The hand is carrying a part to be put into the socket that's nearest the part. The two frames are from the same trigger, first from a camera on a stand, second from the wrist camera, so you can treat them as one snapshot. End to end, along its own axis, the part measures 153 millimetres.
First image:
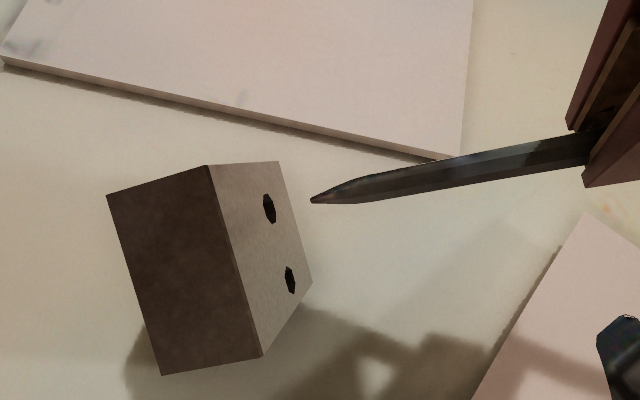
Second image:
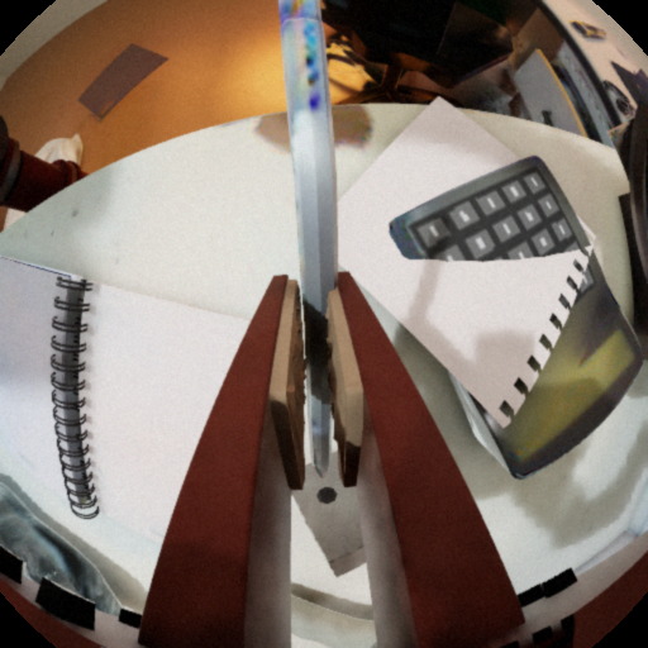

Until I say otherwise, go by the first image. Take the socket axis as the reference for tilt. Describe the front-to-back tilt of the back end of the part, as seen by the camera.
Leaning toward the camera
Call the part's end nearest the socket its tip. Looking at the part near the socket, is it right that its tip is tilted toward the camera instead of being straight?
No
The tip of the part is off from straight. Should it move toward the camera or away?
toward
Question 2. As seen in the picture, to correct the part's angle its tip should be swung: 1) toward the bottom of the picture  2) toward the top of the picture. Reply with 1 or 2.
1
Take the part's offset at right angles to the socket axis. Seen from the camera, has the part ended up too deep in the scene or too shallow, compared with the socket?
Too deep
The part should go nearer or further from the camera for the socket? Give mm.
Nearer, 2.7 mm.
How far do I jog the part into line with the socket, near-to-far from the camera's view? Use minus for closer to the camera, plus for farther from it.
-2.7 mm
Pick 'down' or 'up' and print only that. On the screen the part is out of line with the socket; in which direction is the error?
down
